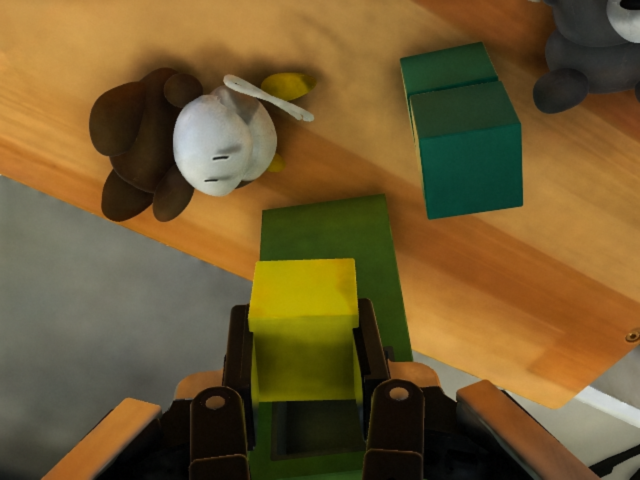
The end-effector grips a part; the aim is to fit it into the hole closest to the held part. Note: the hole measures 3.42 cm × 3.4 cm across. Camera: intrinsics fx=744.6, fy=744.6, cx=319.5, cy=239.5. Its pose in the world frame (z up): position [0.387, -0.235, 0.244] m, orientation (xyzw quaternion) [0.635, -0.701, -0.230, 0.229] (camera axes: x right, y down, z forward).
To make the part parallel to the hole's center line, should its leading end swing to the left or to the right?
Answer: right
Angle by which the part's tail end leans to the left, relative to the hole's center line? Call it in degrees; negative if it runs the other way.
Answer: -8
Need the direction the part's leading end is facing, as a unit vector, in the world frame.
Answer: [-0.99, 0.05, 0.14]
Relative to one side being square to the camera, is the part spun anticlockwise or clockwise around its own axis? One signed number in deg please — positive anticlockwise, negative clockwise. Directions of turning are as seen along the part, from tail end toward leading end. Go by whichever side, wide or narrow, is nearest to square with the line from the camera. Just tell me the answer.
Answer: -3
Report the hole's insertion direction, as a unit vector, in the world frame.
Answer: [-1.00, -0.06, 0.00]
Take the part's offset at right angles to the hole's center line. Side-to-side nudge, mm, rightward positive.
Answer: 5.6 mm
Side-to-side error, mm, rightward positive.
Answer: -5.6 mm
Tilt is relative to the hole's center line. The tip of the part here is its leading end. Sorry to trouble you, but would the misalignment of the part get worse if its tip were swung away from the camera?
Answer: No
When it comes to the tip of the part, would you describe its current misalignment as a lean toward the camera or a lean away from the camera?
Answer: Toward
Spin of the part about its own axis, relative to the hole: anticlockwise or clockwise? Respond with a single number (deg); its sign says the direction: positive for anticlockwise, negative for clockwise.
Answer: -1
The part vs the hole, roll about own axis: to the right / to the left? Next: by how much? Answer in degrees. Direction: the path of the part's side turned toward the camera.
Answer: left, 1 degree
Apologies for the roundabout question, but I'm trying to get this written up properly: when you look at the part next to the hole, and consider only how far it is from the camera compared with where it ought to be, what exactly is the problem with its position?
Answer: It's too far from the camera
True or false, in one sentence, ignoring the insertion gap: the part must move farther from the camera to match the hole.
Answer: False, it must not move farther from the camera.
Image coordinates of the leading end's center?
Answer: (308, 368)
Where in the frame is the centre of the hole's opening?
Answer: (335, 399)
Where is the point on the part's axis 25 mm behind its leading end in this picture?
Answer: (304, 298)
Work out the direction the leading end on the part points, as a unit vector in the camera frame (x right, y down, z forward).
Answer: [0.04, 0.87, 0.50]
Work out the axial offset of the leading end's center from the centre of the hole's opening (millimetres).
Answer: 5.0 mm
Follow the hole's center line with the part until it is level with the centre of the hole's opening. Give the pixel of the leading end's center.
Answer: (311, 379)
